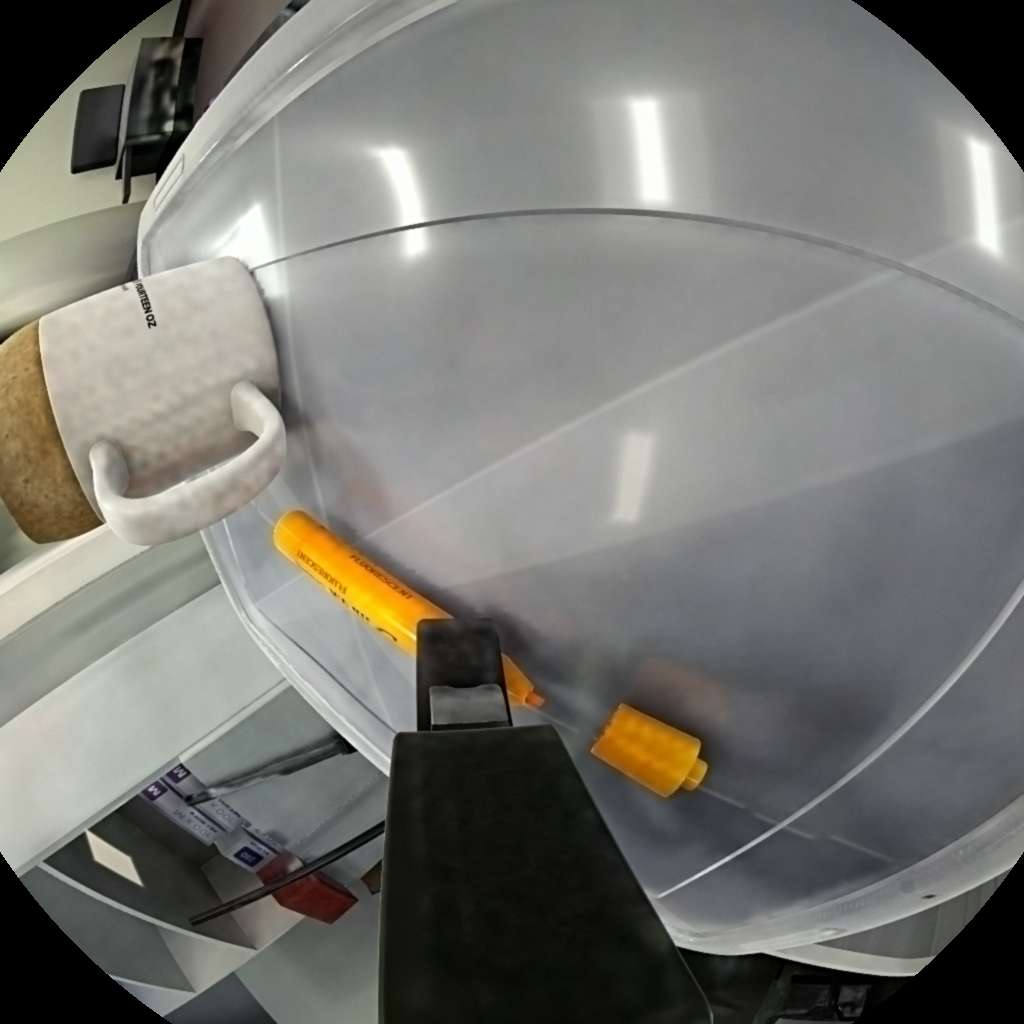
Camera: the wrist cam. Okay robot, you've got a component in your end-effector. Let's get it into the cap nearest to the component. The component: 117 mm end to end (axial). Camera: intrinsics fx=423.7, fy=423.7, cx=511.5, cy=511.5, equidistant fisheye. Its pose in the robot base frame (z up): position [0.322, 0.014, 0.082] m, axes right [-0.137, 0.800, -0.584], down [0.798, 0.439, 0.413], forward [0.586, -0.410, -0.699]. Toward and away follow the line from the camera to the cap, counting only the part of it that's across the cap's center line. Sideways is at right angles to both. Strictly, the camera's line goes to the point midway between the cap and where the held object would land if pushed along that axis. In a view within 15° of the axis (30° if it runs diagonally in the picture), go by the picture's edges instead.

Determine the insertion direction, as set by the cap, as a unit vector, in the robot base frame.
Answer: [0.00, 1.00, -0.03]

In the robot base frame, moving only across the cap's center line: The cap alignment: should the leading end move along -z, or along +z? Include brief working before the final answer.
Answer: Move toward the bottom of the picture ≈ -3.7 mm, along [0.50, 0.02, 0.86]
Move to the far side ≈ 0.1 mm, along [0.86, -0.01, -0.50]
z: -3.7 × 0.86 + 0.1 × -0.5 = -3.2 mm
Answer: -z

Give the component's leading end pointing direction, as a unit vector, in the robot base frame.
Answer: [-0.03, 1.00, -0.05]

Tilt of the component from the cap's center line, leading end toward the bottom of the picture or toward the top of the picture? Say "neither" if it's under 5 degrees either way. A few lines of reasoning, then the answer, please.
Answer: Leading end at (542, 704)
50 mm back along its center line: (406, 617)
If it were straight, that would be at (409, 613)
The difference has a component of 5.0 px toward the bottom of the picture
At about 3.12 px/mm, that's 5.0 / 3.12 = 1.6 mm
Its tail end leans asin(1.6 / 50) = 2° that way, so its leading end points toward the top of the picture
Answer: neither

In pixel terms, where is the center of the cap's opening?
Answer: (606, 727)

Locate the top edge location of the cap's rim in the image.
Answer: (619, 706)

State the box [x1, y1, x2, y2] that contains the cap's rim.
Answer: [592, 706, 619, 748]

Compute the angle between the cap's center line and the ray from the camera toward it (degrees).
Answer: 87 degrees

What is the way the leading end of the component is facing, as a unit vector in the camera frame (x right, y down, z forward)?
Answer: [0.83, 0.40, -0.39]

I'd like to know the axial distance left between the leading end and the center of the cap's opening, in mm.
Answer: 18.4 mm

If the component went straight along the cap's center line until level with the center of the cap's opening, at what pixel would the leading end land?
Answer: (599, 738)
